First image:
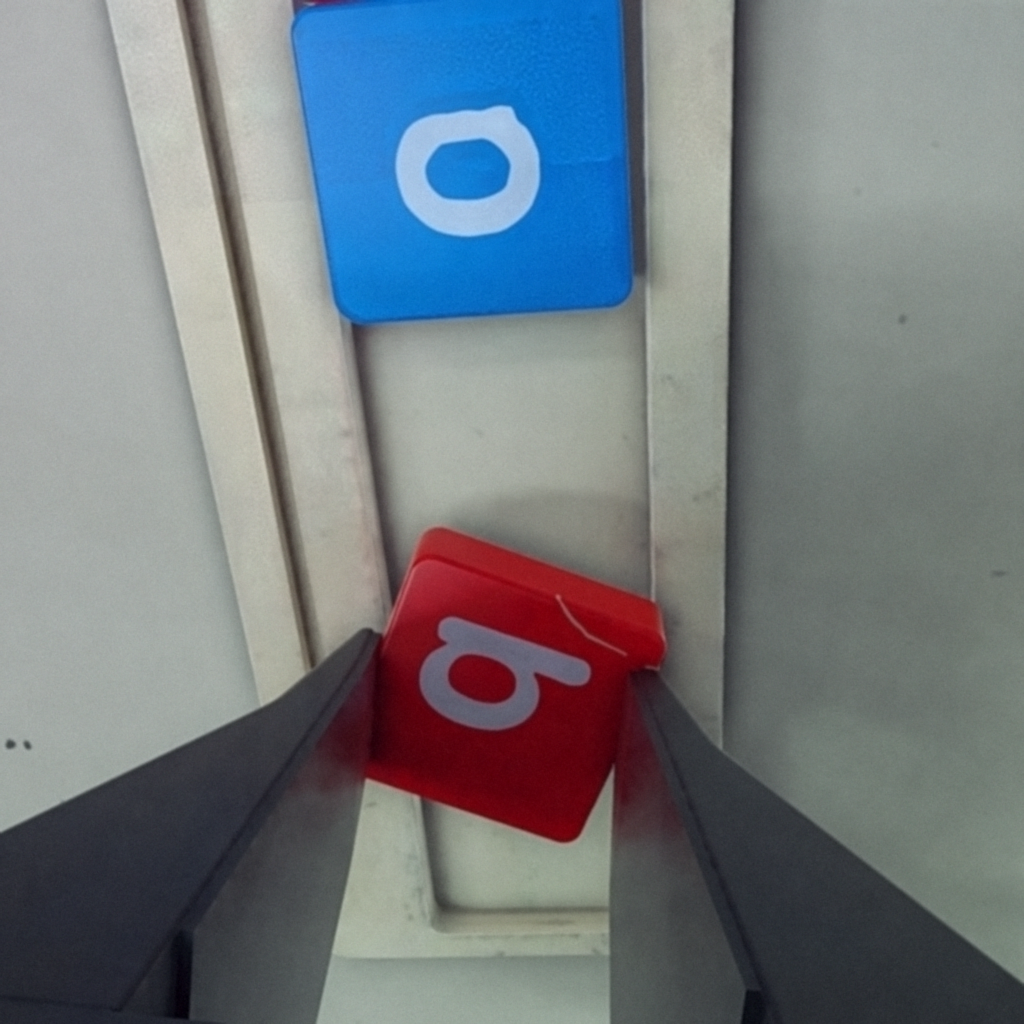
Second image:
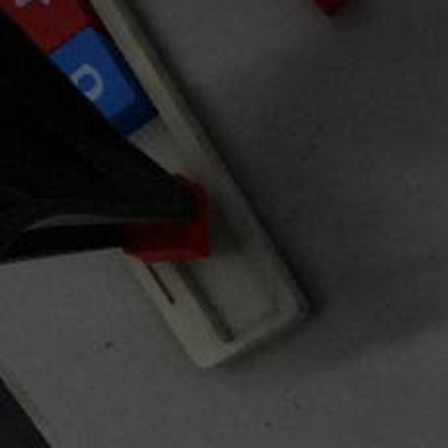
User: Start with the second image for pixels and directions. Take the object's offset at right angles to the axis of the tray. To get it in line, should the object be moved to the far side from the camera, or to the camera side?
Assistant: To the camera side, 1.4 mm.
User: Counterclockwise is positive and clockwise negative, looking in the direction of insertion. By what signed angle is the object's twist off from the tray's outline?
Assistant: -24°
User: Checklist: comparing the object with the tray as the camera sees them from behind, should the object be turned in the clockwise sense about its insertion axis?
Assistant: No
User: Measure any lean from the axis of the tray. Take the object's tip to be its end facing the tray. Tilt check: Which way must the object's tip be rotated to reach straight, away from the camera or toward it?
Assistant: The tip must be rotated 5° away from the camera.
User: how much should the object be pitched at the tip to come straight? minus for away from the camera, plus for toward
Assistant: -5°
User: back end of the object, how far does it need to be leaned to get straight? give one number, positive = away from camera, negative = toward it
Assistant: -5°
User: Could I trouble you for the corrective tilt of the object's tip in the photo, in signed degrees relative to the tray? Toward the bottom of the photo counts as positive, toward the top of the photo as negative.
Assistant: -6°
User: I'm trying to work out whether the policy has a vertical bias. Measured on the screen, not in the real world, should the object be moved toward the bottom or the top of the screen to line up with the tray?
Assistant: Top
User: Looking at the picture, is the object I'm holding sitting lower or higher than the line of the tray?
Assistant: lower
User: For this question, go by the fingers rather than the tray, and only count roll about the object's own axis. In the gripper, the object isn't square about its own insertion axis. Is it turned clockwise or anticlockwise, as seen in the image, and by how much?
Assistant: clockwise, 15°
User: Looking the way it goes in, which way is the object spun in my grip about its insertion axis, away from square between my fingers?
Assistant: Clockwise
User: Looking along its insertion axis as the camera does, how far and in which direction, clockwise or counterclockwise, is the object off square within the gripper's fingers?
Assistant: It's 15° clockwise off square in the fingers.
